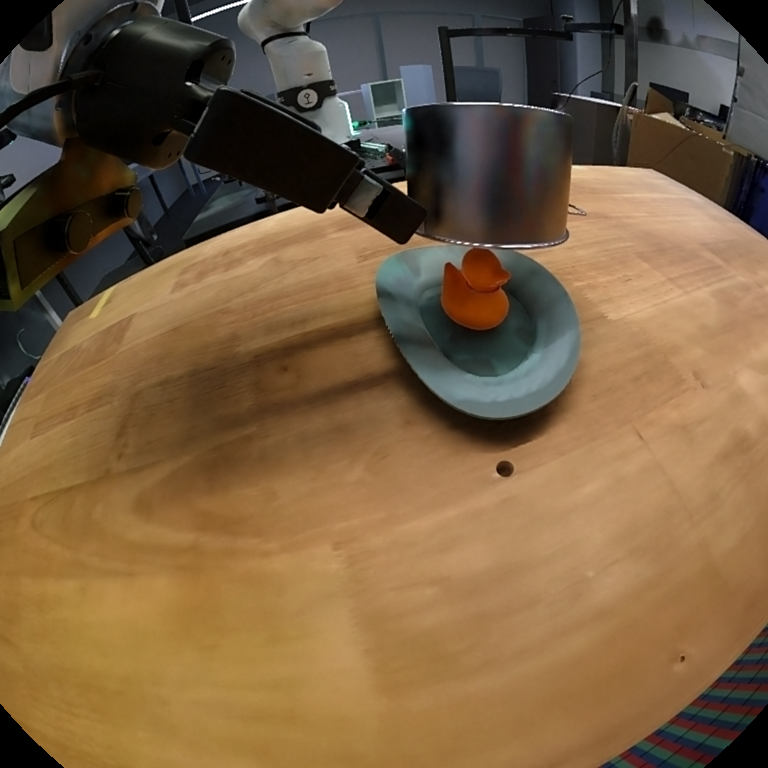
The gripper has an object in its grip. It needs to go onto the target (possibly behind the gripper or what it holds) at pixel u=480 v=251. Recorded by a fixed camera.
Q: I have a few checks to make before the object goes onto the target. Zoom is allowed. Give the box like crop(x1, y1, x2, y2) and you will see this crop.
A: crop(330, 70, 600, 340)
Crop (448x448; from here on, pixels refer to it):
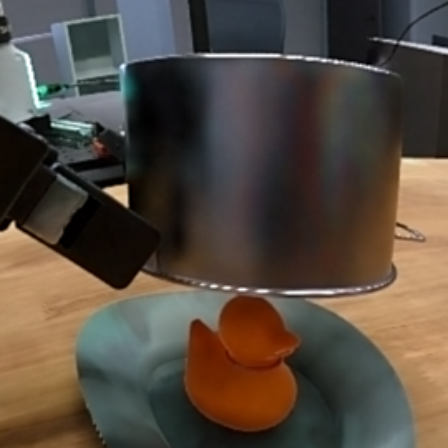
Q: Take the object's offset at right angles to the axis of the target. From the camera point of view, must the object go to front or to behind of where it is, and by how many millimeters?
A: To front, 11.0 mm
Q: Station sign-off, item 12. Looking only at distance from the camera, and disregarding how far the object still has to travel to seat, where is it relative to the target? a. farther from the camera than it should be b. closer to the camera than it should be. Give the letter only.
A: a
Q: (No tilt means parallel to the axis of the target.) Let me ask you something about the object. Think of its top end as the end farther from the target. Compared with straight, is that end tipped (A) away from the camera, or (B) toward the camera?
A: A
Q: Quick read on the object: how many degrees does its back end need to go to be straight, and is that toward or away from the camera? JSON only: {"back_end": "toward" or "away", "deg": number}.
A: {"back_end": "toward", "deg": 8}
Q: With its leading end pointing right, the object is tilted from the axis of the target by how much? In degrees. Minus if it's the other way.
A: -1
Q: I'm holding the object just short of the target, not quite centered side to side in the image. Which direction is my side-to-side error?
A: Rightward.
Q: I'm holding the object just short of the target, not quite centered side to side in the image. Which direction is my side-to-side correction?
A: Leftward.
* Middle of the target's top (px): (249, 300)
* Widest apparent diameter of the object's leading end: 273 px
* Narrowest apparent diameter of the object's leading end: 72 px
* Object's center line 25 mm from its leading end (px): (262, 186)
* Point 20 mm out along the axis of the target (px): (249, 248)
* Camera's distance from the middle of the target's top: 20.7 cm
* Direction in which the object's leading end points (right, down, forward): [0.09, 0.74, 0.66]
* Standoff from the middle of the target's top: 13.2 mm
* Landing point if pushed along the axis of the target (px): (260, 287)
